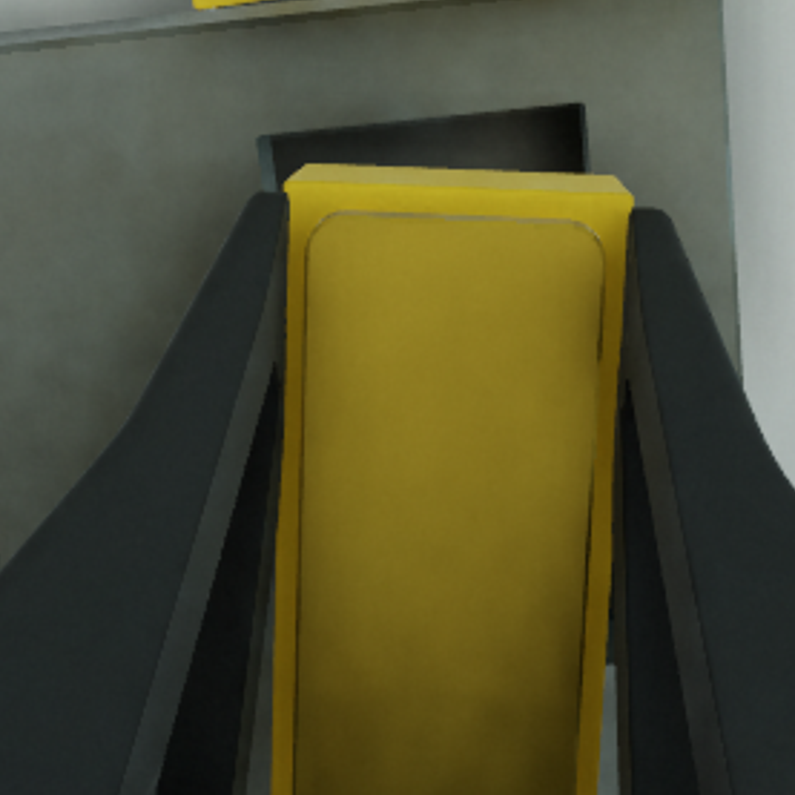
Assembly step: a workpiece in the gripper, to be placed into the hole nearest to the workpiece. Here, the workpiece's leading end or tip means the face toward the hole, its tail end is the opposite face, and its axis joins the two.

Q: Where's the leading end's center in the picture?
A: (447, 472)
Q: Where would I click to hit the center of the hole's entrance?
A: (451, 411)
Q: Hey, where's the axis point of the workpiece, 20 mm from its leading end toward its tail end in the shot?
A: (444, 529)
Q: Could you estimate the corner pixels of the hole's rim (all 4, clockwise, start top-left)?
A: (255, 135), (585, 101), (629, 663), (331, 688)
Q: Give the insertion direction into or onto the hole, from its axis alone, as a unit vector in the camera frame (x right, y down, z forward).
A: [0.02, -0.29, 0.96]
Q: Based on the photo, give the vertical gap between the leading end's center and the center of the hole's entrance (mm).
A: 19.5 mm
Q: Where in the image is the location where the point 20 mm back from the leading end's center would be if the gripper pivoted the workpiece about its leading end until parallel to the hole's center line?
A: (445, 550)
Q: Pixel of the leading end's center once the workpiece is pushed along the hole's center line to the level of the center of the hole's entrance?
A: (449, 411)
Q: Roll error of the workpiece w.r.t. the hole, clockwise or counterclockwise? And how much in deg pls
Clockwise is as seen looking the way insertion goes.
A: Clockwise, 8°
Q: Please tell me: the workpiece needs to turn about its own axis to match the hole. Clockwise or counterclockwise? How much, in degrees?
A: Counterclockwise, 8°
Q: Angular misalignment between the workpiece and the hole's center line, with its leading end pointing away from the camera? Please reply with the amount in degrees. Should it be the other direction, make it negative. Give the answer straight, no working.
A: 6
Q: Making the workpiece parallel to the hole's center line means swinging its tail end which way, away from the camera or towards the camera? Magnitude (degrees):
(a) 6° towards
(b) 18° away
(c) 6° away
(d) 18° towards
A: c
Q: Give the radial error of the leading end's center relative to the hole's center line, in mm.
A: 0.2 mm
